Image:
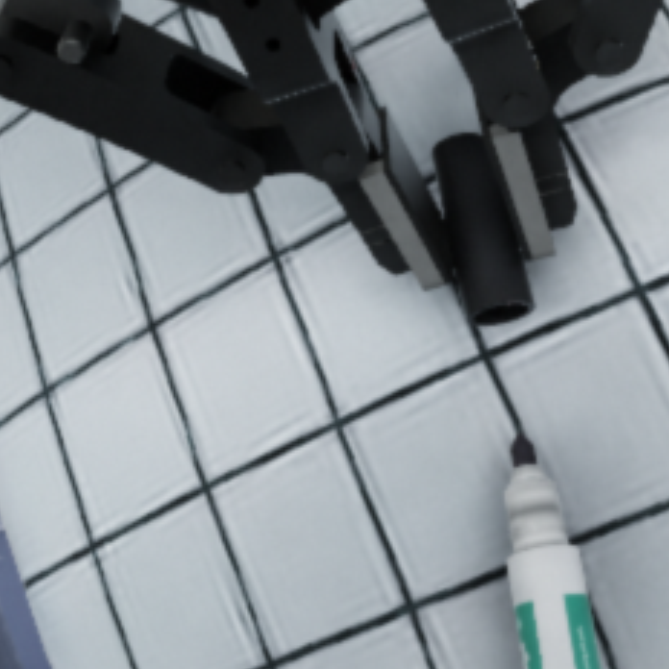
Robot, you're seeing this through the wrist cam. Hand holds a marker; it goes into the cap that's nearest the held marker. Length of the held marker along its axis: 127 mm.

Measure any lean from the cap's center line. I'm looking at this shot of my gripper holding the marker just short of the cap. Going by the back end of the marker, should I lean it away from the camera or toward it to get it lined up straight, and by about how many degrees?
Away from the camera, 8°

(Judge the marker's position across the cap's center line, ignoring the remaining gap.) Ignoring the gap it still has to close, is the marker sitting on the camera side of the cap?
Yes

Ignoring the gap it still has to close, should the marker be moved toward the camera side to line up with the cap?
No

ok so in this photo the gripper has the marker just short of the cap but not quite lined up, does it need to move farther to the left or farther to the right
farther to the right

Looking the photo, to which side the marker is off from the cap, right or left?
Left

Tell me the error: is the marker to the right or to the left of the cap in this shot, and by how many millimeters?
To the left, 1.9 millimeters
